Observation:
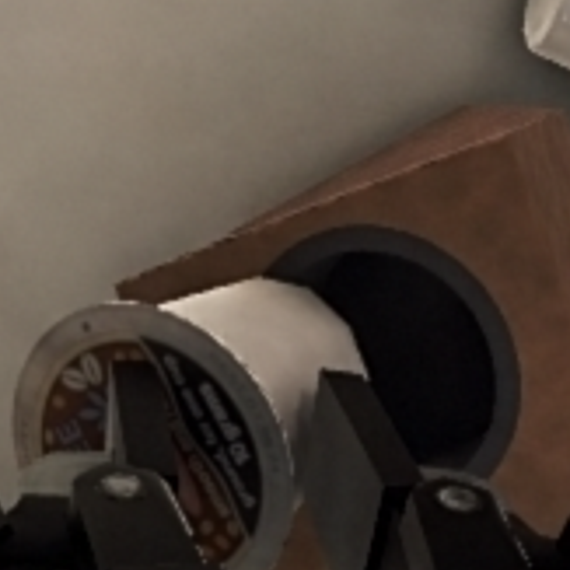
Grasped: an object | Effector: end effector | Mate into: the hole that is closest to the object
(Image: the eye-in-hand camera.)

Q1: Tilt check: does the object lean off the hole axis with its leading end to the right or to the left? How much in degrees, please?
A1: Right, 1°
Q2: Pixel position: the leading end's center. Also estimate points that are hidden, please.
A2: (275, 375)
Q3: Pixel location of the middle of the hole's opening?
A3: (372, 377)
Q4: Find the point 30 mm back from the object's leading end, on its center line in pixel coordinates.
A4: (194, 430)
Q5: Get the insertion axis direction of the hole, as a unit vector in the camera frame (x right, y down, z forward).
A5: [0.59, -0.35, 0.73]
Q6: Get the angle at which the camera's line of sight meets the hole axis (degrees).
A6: 27°
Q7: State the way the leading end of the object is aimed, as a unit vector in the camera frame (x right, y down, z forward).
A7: [0.60, -0.35, 0.72]
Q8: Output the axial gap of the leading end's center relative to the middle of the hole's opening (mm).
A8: 2.5 mm
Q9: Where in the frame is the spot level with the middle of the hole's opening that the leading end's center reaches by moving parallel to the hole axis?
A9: (281, 371)
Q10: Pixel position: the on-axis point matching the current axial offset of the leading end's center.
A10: (367, 381)
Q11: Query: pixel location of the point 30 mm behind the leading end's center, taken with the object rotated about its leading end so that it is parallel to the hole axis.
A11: (195, 429)
